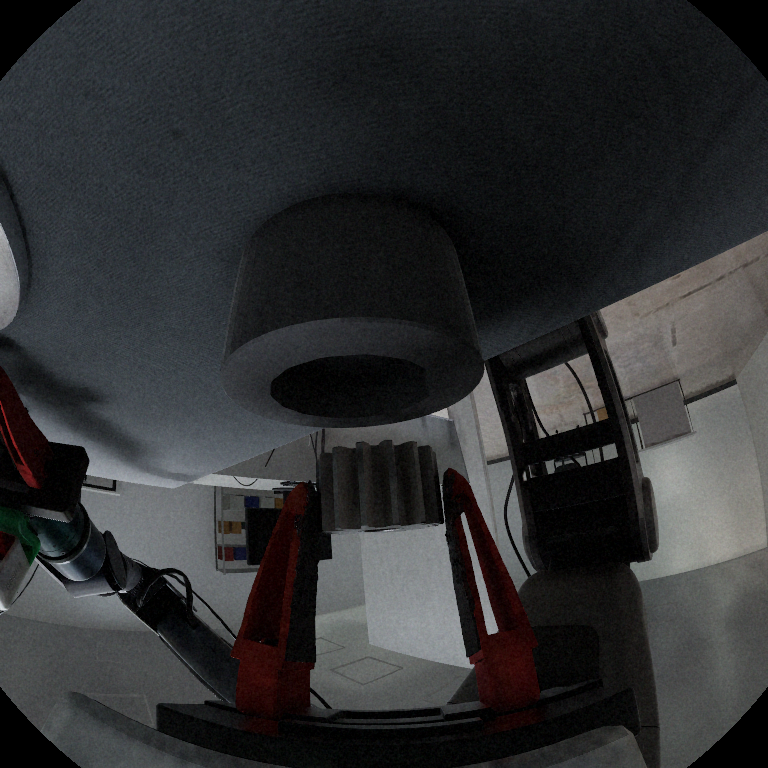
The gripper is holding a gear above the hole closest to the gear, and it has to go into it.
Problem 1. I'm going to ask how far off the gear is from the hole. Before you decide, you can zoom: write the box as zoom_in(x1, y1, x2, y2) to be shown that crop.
zoom_in(210, 300, 480, 570)
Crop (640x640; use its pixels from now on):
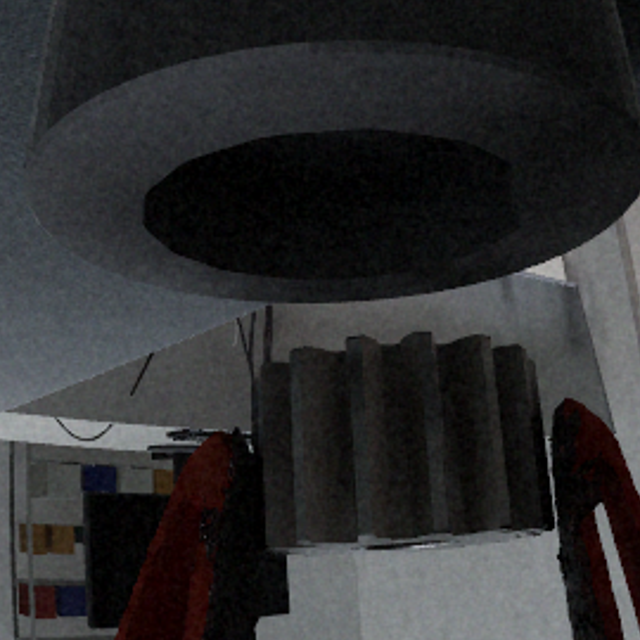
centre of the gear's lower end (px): [393, 376]
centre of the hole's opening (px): [339, 221]
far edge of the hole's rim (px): [347, 279]
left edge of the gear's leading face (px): [252, 383]
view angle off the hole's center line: 69°
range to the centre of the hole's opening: 8.9 cm
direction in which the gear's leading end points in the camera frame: [-0.08, -0.88, 0.47]
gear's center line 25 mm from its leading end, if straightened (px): [405, 542]
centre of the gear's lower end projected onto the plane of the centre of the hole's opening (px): [388, 304]
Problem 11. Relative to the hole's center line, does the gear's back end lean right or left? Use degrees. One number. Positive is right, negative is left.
0
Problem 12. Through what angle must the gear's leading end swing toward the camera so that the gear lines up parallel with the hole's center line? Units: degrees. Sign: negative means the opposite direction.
+5
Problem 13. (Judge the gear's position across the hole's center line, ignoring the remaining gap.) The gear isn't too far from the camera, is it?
Yes, it is.
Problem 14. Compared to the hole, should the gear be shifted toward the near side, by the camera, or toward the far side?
Toward the near side, 36.3 mm.
